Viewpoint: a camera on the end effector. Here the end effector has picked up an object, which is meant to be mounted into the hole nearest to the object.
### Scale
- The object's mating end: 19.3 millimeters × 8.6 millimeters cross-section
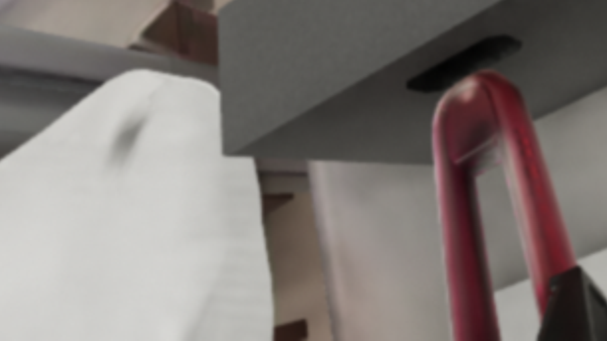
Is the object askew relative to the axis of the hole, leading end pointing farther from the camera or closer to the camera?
farther
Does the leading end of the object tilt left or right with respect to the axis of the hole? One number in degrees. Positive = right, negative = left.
6
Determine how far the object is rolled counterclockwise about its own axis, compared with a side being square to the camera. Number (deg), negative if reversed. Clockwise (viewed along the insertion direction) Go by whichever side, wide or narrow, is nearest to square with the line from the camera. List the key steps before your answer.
Across its leading end, its midline runs from (450, 96) to (494, 68)
Square to the camera, that would run from (443, 88) to (499, 77)
So it's rolled about 32° counterclockwise
Answer: 32
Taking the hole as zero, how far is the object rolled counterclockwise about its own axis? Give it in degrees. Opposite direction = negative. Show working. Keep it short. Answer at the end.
Across its leading end, its midline runs from (450, 96) to (494, 68)
Matched to the hole, that would run from (449, 95) to (494, 68)
So it's rolled about 2° counterclockwise
Answer: 2
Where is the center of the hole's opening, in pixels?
(464, 65)
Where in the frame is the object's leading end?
(471, 82)
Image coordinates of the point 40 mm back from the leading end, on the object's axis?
(517, 323)
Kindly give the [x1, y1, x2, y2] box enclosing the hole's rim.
[406, 35, 522, 92]
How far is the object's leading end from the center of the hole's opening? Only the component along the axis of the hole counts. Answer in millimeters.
3.8 mm
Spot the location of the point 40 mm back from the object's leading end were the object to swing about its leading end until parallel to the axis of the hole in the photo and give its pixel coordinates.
(549, 329)
